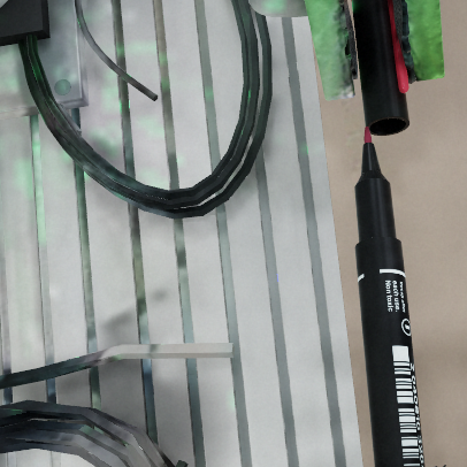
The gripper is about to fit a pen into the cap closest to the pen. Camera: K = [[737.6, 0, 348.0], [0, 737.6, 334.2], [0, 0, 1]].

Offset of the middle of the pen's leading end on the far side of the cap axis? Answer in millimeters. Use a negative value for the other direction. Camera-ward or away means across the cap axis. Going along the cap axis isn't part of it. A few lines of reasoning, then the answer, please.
Leading end at (366, 126), cap at (387, 126)
Gap along the axis ≈ 0.3 mm
Pushed straight in, it lands at (366, 125)
Its miss has a component of 4.2 px nearer to the camera
Scale that way ≈ 1.72 px/mm
Offset = 4.2 / 1.72 = 2.4 mm
Answer: -2.4
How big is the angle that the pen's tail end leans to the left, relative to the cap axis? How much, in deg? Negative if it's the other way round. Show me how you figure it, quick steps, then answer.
Leading end at (366, 126)
50 mm back along its center line: (386, 325)
If it were straight, that would be at (391, 330)
The difference has a component of 4.0 px to the left
At about 4.42 px/mm, that's 4.0 / 4.42 = 0.9 mm
Its tail end leans asin(0.9 / 50) = 1° that way, so its leading end points to the right
Answer: 1
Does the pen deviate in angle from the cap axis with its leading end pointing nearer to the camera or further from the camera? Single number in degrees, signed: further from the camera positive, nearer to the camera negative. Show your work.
If it were straight, the pen would be seen about 66° from end-on
It's seen about 59° from end-on
Its tail end leans 66 - 59 = 7° nearer to the camera, so its leading end points further from the camera
Answer: 7
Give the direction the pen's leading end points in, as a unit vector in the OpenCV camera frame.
[-0.08, -0.96, 0.27]
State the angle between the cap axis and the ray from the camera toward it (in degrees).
66
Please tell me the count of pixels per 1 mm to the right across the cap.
4.1
